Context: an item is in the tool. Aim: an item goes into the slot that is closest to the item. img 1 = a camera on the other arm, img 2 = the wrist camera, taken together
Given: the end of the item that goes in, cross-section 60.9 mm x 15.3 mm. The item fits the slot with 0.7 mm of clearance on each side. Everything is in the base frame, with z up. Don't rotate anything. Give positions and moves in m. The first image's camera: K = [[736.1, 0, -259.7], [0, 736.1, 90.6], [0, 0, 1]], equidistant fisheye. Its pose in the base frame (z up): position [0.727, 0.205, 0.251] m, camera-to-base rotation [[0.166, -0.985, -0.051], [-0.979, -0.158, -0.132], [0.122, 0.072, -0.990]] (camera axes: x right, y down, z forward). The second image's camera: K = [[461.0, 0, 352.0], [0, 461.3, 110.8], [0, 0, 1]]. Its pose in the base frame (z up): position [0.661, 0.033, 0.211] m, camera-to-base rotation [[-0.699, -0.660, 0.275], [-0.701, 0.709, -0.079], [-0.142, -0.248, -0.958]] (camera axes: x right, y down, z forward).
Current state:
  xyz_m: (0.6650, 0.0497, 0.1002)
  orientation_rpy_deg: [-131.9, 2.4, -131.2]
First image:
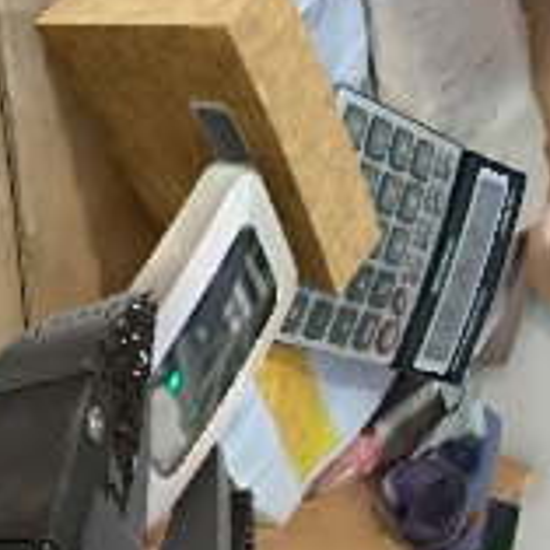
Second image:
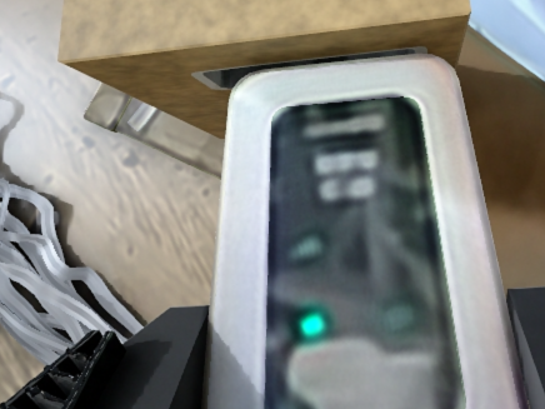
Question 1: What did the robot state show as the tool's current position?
(0.6650, 0.0497, 0.1002)
